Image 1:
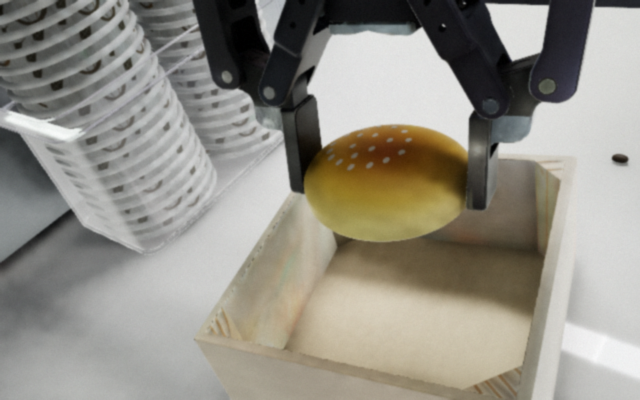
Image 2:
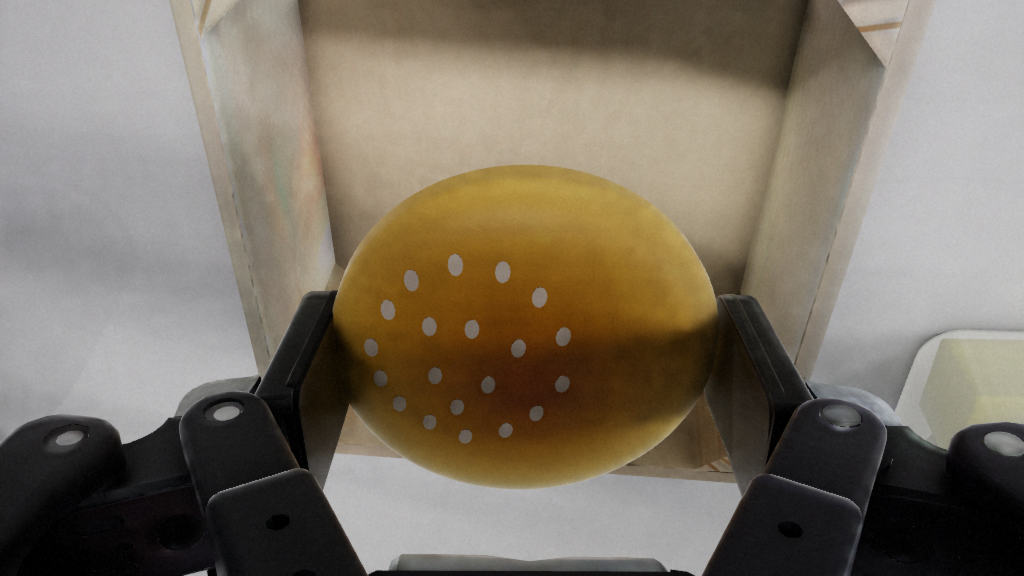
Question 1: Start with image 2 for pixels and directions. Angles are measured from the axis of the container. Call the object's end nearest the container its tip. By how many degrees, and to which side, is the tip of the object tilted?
4° to the left
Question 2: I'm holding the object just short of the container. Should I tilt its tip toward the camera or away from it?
Toward the camera.
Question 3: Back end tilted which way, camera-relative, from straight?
Toward the camera.
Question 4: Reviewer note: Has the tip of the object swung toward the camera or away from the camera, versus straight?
The tip has swung 4° away from the camera.
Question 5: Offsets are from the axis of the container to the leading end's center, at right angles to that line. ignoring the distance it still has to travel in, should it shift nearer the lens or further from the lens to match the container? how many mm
further from the lens, 6.2 mm
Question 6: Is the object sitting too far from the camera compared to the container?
No
